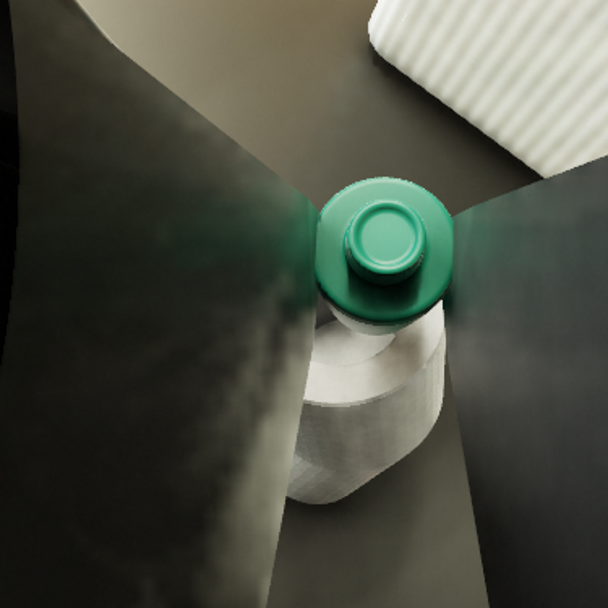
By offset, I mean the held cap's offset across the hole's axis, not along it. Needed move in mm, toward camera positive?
-1 mm
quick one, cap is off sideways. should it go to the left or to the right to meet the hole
to the left
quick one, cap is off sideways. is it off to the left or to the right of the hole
to the right
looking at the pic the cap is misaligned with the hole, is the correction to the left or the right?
to the left
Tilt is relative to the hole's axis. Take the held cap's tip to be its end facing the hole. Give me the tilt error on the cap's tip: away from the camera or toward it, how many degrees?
Away from the camera, 26°
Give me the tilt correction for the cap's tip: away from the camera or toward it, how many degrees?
Toward the camera, 26°
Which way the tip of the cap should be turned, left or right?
It should be turned to the right.
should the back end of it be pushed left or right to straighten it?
left
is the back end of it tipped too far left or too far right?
right
